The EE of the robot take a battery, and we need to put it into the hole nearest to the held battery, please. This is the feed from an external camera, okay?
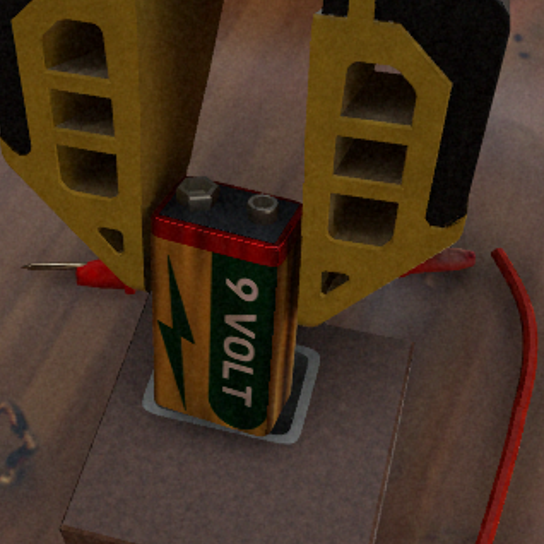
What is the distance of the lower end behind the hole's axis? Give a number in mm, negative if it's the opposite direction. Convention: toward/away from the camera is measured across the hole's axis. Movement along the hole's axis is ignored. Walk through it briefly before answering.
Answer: Lower end at [222, 397], hole at [231, 380]
Gap along the axis ≈ 3.3 mm
Pushed straight in, it lands at [223, 405]
Its miss has a component of 24.8 px toward the viewer
Scale that way ≈ 4.28 px/mm
Offset = 24.8 / 4.28 = 5.8 mm
Answer: -5.8
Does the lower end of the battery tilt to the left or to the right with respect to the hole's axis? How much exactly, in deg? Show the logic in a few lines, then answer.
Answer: Lower end at [222, 397]
30 mm back along its center line: [227, 278]
If it were straight, that would be at [215, 313]
The difference has a component of 14.1 px to the right
At about 5.57 px/mm, that's 14.1 / 5.57 = 2.5 mm
Its tail end leans asin(2.5 / 30) = 5° that way, so its lower end points to the left
Answer: 5° left
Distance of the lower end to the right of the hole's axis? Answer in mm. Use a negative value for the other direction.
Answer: -2.1
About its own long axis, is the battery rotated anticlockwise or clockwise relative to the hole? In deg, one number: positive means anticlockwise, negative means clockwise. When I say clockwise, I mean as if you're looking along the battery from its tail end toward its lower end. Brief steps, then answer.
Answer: Across its lower end, its midline runs from [167, 380] to [280, 415]
Matched to the hole, that would run from [164, 384] to [282, 410]
So it's rolled about 6° clockwise
Answer: -6
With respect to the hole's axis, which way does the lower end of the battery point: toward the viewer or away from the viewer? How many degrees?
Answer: 16° toward
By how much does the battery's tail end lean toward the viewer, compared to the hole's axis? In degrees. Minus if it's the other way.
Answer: -16
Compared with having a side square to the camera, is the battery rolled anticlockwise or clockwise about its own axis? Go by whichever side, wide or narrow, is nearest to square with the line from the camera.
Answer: Clockwise
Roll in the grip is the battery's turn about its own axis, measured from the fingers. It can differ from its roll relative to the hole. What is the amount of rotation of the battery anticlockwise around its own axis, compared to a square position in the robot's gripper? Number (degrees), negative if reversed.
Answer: -7
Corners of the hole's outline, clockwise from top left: [179, 326], [311, 354], [288, 438], [150, 406]
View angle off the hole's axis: 30°
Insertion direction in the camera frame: [0.07, 0.57, 0.82]
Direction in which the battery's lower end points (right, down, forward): [-0.01, 0.78, 0.63]
